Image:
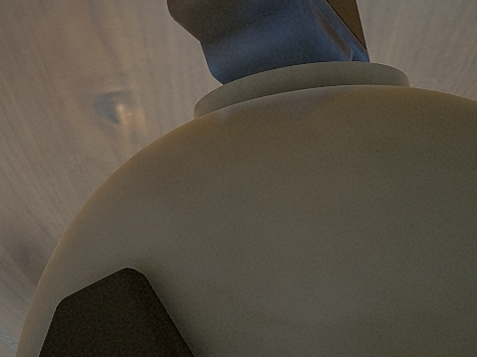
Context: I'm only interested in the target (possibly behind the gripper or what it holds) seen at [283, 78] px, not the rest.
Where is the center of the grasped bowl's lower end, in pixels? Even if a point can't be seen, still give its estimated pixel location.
(299,101)
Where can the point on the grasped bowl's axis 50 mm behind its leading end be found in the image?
(328,302)
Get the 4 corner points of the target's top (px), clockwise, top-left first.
(214,80), (314,36), (351,76), (257,114)
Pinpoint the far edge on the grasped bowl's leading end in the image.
(303,128)
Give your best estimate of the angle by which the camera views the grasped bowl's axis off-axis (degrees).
73 degrees
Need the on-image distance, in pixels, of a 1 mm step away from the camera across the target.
2.1
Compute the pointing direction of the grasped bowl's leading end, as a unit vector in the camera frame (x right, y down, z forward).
[-0.10, -0.95, 0.29]
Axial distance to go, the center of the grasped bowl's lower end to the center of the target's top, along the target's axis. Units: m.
0.0083 m
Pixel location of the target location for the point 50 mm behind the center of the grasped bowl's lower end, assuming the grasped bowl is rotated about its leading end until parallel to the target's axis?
(331,294)
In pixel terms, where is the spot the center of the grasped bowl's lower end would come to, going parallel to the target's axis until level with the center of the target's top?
(295,75)
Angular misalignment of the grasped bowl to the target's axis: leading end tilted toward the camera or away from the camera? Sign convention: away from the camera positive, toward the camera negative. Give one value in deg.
-15
